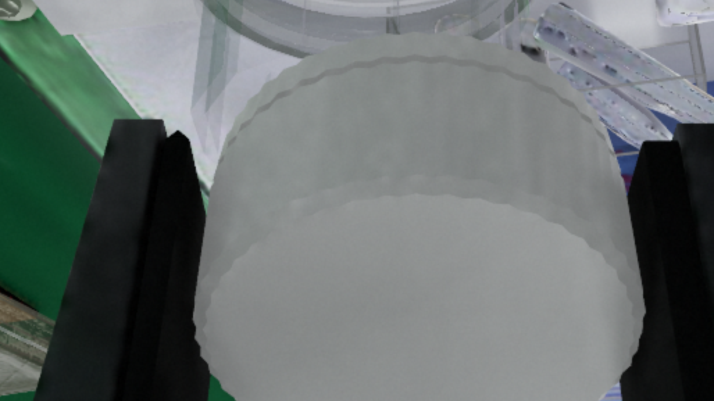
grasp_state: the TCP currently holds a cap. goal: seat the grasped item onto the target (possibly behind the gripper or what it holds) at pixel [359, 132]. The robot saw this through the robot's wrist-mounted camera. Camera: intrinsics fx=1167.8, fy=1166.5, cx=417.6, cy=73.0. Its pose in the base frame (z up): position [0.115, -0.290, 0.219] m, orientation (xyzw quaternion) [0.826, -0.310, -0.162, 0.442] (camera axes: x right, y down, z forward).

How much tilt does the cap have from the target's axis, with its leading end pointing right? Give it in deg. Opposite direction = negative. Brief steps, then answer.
Leading end at (417, 186)
10 mm back along its center line: (418, 266)
If it were straight, that would be at (418, 283)
The difference has a component of 0.3 px left
At about 10.99 px/mm, that's 0.3 / 10.99 = 0.0 mm
Its back end leans asin(0.0 / 10) = 0° that way
Final answer: 0
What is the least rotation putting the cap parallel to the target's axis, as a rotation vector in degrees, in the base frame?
[12, -11, 0]
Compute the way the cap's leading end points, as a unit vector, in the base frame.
[-0.19, -0.21, -0.96]
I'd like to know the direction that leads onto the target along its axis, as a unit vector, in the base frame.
[0.00, 0.00, -1.00]
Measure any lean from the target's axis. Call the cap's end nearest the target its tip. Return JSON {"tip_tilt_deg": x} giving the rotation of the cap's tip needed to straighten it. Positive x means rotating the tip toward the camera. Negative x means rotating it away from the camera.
{"tip_tilt_deg": 16}
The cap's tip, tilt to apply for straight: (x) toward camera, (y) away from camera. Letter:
x
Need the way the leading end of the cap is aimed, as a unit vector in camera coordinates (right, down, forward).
[-0.01, -0.64, 0.77]
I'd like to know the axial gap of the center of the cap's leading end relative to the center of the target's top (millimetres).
6.0 mm
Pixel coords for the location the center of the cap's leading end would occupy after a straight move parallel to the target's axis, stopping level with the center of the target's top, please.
(417, 133)
